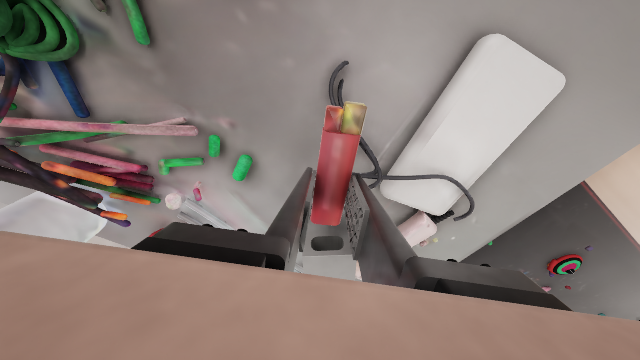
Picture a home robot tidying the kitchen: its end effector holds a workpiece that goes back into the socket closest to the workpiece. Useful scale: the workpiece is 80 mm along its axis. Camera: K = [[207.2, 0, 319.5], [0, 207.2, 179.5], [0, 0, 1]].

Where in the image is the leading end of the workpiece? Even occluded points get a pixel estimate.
(325, 220)
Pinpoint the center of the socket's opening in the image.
(327, 243)
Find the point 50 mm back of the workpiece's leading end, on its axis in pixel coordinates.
(337, 156)
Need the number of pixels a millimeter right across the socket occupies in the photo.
1.4
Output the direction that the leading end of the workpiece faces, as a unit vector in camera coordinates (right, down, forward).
[-0.13, 0.85, 0.51]
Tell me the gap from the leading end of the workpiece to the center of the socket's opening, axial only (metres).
0.0168 m
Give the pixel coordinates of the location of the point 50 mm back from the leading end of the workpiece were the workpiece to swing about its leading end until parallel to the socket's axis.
(323, 155)
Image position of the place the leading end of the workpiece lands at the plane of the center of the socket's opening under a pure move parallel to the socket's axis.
(325, 237)
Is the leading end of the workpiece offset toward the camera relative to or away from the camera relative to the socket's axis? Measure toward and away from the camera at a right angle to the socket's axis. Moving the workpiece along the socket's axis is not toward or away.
Away
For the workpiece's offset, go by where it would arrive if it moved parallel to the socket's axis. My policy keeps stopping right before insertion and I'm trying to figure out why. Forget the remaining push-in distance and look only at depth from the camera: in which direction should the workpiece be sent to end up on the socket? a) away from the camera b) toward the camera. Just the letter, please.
b
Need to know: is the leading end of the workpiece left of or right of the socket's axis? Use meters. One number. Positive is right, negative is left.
-0.0011
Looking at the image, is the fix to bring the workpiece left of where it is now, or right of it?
The fix is to bring it right.
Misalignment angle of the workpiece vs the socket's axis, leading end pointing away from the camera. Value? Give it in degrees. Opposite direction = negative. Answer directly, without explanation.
0
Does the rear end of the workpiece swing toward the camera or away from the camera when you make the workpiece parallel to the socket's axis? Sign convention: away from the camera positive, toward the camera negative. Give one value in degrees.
0
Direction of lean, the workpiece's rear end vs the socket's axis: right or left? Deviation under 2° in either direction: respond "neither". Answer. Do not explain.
Right
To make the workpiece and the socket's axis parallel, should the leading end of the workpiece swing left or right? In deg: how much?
Right, 9°
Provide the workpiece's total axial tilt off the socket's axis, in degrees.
9°
